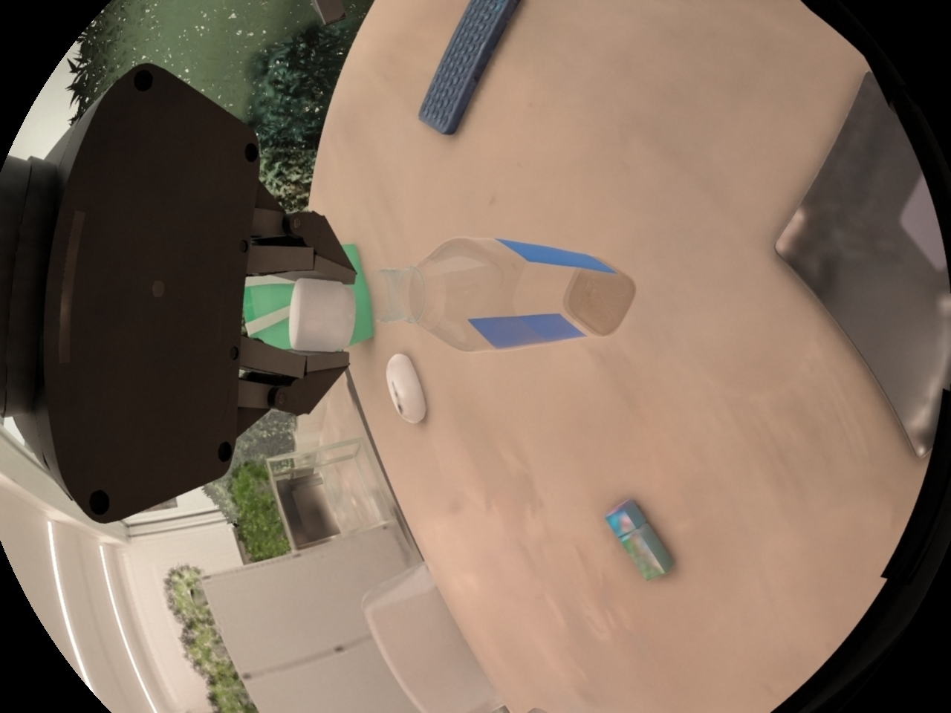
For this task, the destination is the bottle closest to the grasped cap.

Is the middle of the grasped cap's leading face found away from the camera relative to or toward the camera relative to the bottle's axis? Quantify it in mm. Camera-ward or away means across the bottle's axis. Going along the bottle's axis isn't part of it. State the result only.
0 mm

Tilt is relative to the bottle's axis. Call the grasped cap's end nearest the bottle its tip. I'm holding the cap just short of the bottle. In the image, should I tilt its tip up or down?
Up

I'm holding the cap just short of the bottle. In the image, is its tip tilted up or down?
Down

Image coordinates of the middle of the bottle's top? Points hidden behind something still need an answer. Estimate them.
[380, 295]

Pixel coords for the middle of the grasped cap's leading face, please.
[345, 317]

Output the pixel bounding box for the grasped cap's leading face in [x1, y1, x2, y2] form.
[336, 285, 355, 348]

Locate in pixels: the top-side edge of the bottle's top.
[380, 267]

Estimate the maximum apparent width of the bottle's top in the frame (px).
55

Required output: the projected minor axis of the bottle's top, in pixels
22

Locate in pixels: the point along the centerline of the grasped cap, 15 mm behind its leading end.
[314, 315]

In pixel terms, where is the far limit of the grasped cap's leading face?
[337, 317]

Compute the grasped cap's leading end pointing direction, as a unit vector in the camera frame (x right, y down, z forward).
[0.78, 0.03, 0.63]

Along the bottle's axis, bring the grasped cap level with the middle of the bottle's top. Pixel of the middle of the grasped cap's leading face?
[381, 314]

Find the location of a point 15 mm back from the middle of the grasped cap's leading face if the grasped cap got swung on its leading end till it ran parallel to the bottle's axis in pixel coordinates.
[314, 319]
